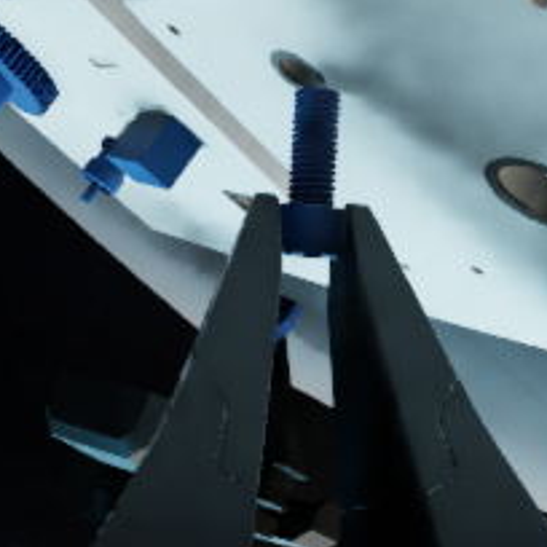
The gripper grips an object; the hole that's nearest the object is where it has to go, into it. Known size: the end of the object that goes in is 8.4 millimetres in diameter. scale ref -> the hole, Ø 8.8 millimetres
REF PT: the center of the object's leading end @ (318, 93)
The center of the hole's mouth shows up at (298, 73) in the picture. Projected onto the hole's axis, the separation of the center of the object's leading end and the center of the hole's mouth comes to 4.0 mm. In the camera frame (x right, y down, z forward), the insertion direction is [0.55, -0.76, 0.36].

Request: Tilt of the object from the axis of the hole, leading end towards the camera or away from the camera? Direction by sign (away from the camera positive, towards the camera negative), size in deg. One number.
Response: -6
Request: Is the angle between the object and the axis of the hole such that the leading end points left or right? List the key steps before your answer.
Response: Leading end at (318, 93)
20 mm back along its center line: (309, 207)
If it were straight, that would be at (256, 185)
The difference has a component of 56.7 px right
At about 5.92 px/mm, that's 56.7 / 5.92 = 9.6 mm
Its tail end leans asin(9.6 / 20) = 29° that way, so its leading end points left
Answer: Left
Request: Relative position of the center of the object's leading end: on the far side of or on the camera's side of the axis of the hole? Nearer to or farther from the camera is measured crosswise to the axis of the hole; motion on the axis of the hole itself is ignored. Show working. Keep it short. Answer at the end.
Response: Leading end at (318, 93), hole at (298, 73)
Gap along the axis ≈ 4.0 mm
Pushed straight in, it lands at (329, 76)
Its miss has a component of 15.3 px towards the camera
Scale that way ≈ 2.27 px/mm
Offset = 15.3 / 2.27 = 6.7 mm
Answer: Camera's side
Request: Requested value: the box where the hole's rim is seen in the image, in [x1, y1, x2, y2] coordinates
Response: [278, 57, 319, 89]
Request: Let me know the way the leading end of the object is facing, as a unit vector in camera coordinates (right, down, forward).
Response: [0.09, -0.96, 0.26]
